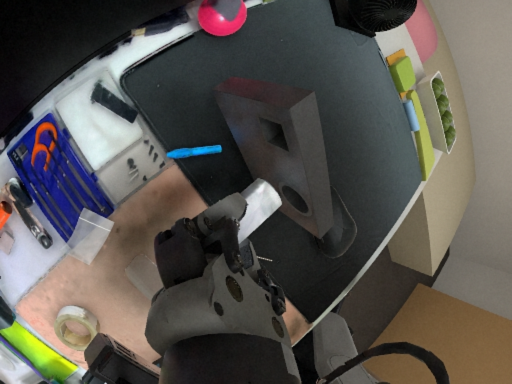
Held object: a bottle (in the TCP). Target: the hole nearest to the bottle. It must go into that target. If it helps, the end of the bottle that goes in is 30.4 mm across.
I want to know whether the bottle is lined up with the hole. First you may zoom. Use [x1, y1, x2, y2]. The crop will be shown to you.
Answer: [220, 140, 340, 260]
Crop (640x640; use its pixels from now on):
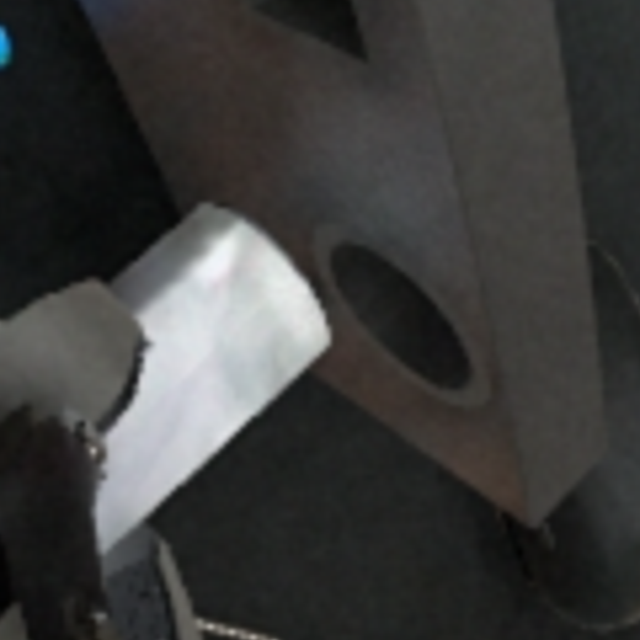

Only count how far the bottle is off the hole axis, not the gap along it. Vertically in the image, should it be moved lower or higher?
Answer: Lower

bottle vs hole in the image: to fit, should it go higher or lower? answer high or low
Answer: low

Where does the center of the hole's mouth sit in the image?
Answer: (398, 318)

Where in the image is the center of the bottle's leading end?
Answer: (270, 267)

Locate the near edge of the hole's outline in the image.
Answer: (429, 296)

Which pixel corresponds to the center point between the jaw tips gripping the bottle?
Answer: (33, 455)

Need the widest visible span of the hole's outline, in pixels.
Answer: 195

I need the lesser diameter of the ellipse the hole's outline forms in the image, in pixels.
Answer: 68

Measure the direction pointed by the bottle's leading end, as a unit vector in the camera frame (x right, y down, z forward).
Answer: [0.73, -0.64, 0.26]

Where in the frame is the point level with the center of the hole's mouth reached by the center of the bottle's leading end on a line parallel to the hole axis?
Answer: (317, 225)

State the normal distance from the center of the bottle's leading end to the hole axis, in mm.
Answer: 20.2
